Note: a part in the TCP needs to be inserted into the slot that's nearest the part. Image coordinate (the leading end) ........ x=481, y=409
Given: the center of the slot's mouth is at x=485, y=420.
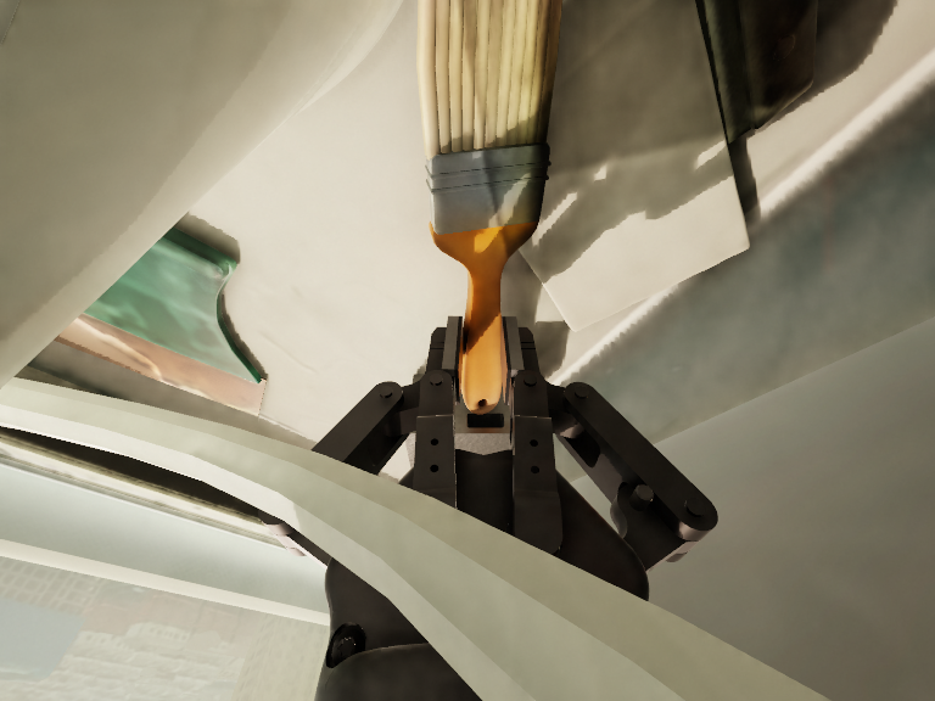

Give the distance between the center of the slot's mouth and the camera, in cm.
22.2 cm

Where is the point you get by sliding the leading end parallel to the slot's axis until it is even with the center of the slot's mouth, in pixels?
x=481, y=410

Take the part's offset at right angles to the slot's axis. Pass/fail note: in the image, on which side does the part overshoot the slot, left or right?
Left

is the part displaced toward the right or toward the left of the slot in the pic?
toward the left

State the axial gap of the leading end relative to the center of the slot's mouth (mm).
1 mm

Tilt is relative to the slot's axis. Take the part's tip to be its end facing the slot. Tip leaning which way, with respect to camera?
Away from the camera.

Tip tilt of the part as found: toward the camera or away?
As found, the tip is tilted 3° away from the camera.

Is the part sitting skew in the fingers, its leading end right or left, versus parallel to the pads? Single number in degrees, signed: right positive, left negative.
0

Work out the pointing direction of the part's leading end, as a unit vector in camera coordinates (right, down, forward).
[0.02, 0.72, 0.69]

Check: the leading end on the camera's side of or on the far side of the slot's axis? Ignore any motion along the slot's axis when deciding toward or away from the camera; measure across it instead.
far side

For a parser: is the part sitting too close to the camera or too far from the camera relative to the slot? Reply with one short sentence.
It is too far from the camera.

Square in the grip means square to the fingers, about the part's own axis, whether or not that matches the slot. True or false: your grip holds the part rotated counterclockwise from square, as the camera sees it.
True

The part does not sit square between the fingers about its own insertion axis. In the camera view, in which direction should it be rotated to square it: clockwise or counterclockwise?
Clockwise

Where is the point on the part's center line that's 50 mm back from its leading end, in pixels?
x=481, y=348

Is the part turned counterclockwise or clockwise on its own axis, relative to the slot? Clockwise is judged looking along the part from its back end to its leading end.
counterclockwise

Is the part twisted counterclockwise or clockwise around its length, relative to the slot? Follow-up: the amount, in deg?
counterclockwise, 14 degrees
